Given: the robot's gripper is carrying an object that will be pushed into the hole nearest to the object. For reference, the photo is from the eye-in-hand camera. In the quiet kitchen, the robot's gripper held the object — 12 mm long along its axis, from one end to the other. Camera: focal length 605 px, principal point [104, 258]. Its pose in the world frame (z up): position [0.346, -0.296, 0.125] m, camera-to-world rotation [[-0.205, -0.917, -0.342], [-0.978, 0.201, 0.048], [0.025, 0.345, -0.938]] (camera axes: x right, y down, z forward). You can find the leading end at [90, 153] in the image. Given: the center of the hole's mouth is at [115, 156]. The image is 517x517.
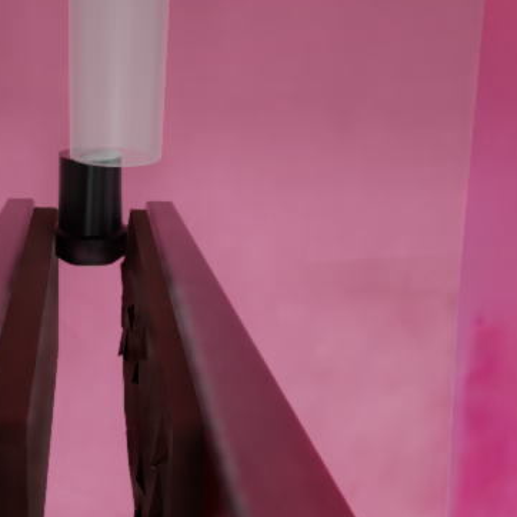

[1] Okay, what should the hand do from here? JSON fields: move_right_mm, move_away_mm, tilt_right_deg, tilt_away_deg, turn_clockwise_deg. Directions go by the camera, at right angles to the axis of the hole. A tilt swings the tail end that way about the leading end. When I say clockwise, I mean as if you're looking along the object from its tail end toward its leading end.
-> {"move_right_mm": 2.7, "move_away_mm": -2.8, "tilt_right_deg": 0, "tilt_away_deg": 0, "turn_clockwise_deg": 0}

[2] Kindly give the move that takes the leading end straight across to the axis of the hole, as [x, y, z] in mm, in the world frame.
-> [-0.7, -2.5, 2.8]

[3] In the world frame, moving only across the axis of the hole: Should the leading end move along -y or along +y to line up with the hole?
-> -y

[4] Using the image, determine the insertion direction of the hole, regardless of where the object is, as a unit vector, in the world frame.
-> [0.98, -0.22, 0.03]

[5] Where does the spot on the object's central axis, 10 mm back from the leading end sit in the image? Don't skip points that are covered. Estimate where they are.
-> [90, 239]

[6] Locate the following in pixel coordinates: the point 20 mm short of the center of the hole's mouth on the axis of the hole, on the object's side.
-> [111, 325]

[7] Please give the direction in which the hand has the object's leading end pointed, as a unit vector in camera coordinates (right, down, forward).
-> [0.01, -0.93, -0.37]

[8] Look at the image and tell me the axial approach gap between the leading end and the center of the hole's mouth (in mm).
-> 0 mm

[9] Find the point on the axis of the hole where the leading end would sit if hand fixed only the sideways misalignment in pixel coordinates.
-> [115, 159]

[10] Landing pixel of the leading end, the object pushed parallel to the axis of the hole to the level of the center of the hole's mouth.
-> [90, 150]
